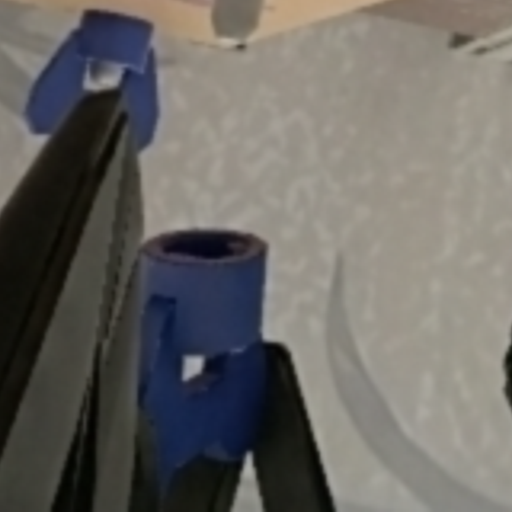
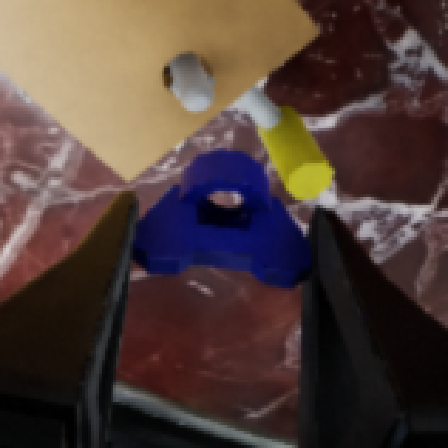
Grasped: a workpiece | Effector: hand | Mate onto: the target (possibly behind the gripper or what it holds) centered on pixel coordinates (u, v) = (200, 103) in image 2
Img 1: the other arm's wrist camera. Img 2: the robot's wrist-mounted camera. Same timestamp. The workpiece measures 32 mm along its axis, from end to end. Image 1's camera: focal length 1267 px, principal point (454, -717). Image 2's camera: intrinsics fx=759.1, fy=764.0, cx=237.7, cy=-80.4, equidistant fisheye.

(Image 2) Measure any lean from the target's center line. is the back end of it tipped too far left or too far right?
left
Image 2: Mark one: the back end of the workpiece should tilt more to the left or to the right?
right
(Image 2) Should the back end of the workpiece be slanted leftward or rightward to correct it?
It should be slanted rightward.
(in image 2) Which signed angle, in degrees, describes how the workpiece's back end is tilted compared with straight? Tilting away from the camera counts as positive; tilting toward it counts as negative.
-7°
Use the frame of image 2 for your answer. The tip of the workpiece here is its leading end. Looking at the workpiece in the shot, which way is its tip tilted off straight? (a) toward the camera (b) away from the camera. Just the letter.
b
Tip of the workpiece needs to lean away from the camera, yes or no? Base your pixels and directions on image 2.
No
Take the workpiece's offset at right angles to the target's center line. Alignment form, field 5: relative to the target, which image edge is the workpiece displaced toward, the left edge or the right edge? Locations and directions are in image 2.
Left edge
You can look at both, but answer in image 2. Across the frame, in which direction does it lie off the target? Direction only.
left
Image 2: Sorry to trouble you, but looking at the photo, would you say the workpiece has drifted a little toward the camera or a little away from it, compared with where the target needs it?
away
